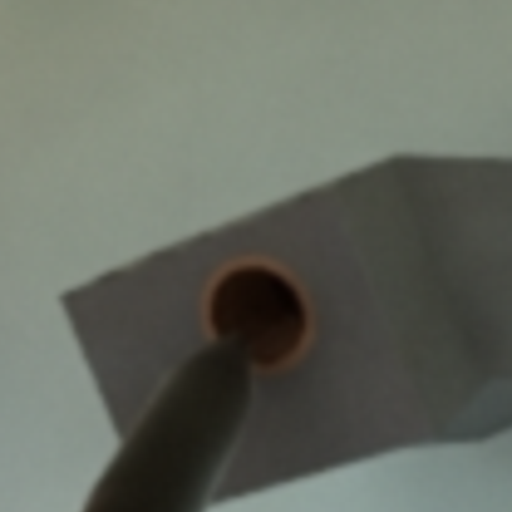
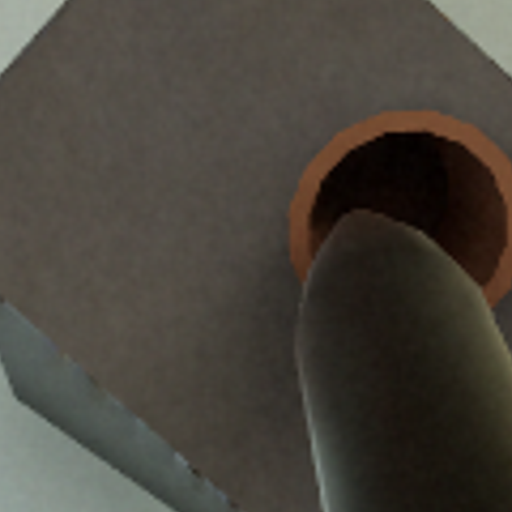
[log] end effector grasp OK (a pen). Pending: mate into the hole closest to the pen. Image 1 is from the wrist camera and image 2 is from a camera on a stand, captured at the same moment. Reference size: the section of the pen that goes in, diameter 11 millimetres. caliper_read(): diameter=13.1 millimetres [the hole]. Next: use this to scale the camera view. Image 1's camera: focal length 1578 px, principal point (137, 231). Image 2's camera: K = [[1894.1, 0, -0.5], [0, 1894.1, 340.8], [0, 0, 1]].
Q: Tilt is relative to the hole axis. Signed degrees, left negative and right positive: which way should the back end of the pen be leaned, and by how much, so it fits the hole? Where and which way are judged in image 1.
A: -11°
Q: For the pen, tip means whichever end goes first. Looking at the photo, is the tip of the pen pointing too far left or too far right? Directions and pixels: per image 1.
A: It's pointing too far left.
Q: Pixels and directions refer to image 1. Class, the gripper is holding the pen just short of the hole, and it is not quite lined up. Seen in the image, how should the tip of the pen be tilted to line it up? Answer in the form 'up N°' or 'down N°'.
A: down 5°
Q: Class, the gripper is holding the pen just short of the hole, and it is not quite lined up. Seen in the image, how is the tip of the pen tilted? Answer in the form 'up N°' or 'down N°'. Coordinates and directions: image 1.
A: up 5°
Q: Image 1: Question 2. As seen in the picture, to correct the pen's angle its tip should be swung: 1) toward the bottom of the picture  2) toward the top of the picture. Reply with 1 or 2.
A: 1
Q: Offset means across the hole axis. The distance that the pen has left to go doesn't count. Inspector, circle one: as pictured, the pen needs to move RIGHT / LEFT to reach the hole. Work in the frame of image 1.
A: Right
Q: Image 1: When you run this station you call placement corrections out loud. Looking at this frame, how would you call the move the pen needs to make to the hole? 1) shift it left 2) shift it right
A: 2
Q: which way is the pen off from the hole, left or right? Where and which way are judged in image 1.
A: left
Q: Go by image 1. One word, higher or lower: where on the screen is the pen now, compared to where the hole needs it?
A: lower
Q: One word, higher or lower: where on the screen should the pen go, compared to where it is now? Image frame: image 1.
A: higher
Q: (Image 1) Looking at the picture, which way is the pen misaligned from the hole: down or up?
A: Down
